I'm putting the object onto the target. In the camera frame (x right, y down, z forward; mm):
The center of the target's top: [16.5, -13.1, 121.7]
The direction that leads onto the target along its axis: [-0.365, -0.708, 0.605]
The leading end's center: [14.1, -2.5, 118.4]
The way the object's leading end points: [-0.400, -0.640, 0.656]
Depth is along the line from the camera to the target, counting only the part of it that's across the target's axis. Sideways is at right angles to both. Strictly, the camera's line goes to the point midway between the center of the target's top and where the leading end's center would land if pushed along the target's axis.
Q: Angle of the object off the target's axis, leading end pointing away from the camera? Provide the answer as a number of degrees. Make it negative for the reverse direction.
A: 3

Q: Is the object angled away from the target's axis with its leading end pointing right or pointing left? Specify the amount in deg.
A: 4° left

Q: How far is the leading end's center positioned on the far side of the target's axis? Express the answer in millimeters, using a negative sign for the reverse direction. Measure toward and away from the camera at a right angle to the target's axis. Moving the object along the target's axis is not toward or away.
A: 1.2

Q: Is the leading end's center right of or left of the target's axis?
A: Left
